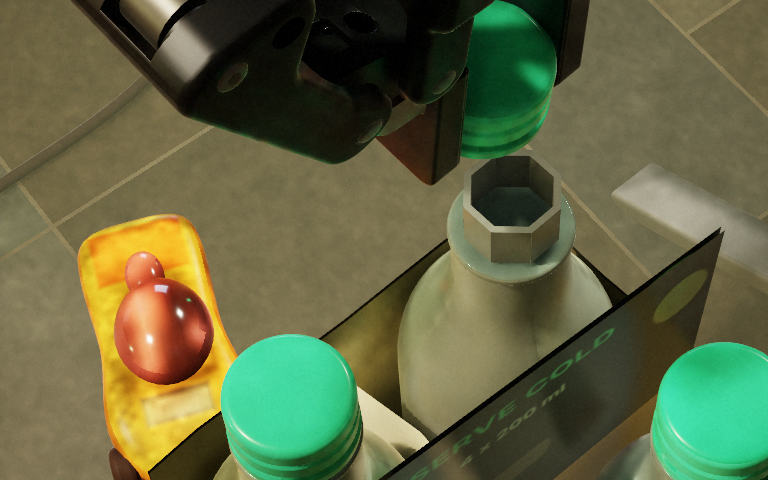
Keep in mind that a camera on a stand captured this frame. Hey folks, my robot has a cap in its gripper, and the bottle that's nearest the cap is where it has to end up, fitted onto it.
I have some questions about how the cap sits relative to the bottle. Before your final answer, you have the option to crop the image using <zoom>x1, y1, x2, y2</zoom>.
<zoom>310, 0, 590, 280</zoom>
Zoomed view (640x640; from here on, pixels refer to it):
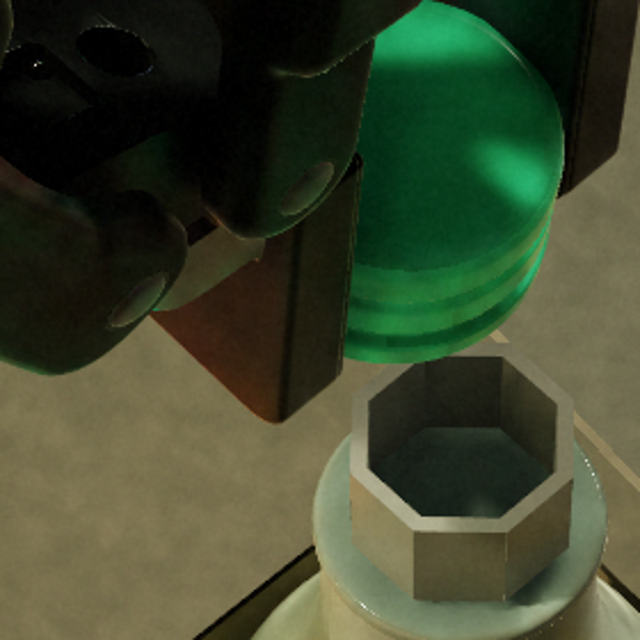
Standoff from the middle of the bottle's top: 27.8 mm
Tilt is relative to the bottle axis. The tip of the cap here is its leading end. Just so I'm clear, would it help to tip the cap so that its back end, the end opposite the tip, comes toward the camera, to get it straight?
No
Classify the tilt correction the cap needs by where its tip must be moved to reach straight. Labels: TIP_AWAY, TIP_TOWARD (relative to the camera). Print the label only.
TIP_TOWARD
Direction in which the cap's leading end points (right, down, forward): [-0.04, 0.42, 0.91]
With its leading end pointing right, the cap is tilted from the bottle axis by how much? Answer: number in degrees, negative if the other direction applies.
-5
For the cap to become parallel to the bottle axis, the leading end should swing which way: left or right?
Right
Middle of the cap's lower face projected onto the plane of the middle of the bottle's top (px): (387, 407)
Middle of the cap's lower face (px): (386, 225)
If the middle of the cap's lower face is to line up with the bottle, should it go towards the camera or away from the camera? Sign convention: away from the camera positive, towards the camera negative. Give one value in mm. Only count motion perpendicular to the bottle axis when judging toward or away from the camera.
-2.8
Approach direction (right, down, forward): [0.04, 0.50, 0.87]
